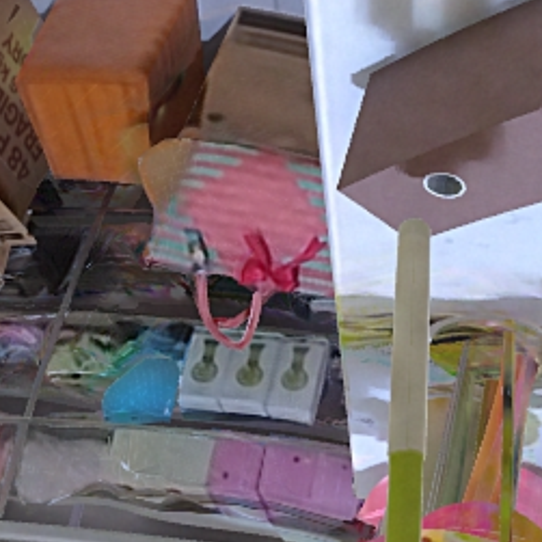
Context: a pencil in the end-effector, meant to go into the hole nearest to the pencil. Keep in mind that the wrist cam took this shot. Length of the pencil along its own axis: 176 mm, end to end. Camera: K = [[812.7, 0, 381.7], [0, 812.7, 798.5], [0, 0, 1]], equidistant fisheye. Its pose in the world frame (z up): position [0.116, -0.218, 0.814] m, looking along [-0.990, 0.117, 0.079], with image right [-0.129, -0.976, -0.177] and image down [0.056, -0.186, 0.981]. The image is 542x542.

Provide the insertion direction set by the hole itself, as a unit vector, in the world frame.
[0.00, 0.00, -1.00]
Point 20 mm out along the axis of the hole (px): [431, 245]
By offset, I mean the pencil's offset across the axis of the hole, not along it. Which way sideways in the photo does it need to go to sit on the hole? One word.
right
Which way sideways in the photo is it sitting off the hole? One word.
left
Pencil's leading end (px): [414, 224]
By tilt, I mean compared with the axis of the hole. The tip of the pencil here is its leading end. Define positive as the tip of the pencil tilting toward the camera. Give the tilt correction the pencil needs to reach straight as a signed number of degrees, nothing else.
5
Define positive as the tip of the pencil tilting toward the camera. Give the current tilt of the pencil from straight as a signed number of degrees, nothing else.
-5
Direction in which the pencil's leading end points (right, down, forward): [0.04, -1.00, 0.00]
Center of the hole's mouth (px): [444, 185]
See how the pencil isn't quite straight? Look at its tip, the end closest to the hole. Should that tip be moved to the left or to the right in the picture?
Right
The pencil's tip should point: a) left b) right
b
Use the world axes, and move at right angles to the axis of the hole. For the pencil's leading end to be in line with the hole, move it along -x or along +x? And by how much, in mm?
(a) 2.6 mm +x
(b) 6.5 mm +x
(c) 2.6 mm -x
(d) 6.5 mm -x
d
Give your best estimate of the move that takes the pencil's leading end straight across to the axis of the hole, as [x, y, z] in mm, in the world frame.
[-6.5, -3.7, 0.0]
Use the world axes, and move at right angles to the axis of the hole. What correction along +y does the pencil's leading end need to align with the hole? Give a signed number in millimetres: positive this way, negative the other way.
-3.7
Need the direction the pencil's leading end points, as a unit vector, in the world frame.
[-0.06, 0.15, -0.99]
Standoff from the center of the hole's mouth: 18.8 mm
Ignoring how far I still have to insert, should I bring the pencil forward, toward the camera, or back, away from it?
I should bring it back.
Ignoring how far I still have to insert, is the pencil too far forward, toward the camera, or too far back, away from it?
It's too far forward.
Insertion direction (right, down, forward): [0.18, -0.98, -0.08]
